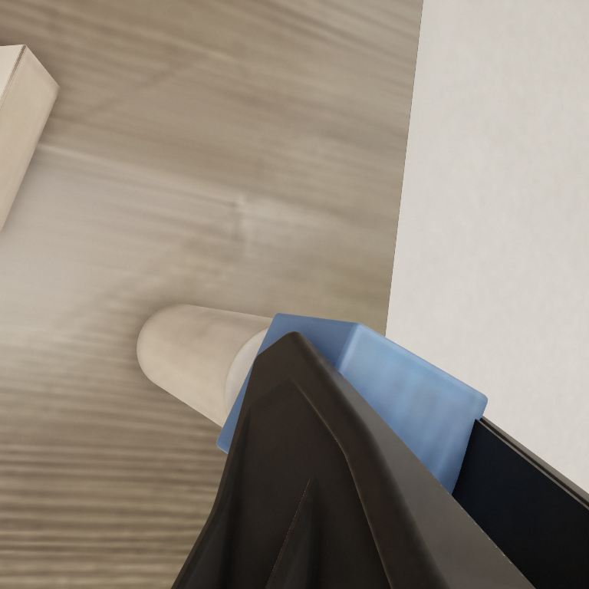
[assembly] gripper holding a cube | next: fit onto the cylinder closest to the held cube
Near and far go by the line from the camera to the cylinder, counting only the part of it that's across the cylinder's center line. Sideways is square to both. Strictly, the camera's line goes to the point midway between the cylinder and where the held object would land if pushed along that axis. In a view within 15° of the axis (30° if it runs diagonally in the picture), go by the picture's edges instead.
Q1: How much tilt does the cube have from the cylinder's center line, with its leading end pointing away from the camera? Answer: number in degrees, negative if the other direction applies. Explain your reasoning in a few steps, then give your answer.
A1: If it were straight, the cube would be seen about 29° from end-on
It's seen about 30° from end-on
Its tail end leans 30 - 29 = 1° farther from the camera, so its leading end points closer to the camera
Answer: -1
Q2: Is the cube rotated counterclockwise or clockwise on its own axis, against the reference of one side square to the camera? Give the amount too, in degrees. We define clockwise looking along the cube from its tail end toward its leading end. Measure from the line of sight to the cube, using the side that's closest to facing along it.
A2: Clockwise, 4°
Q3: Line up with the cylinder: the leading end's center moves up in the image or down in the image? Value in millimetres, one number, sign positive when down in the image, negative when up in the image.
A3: -2.0
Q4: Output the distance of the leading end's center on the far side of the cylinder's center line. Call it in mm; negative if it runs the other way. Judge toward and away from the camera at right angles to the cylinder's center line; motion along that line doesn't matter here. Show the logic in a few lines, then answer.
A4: Leading end at (307, 406), cylinder at (290, 389)
Gap along the axis ≈ 17.6 mm
Pushed straight on, it lands at (271, 391)
Its miss has a component of 16.3 px closer to the camera
Scale that way ≈ 4.08 px/mm
Offset = 16.3 / 4.08 = 4.0 mm
Answer: -4.0
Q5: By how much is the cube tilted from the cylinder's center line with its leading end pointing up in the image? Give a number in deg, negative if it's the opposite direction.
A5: -1
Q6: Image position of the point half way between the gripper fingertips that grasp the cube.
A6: (349, 370)
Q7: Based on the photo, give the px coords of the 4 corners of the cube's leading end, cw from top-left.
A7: (275, 310), (390, 373), (338, 497), (212, 445)
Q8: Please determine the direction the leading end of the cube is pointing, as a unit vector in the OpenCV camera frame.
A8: [-0.45, -0.03, 0.89]
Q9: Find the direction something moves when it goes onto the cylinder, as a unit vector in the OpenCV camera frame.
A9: [-0.43, -0.03, 0.90]
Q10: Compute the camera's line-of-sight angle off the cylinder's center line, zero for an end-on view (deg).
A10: 27°
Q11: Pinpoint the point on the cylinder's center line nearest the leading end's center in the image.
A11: (328, 403)
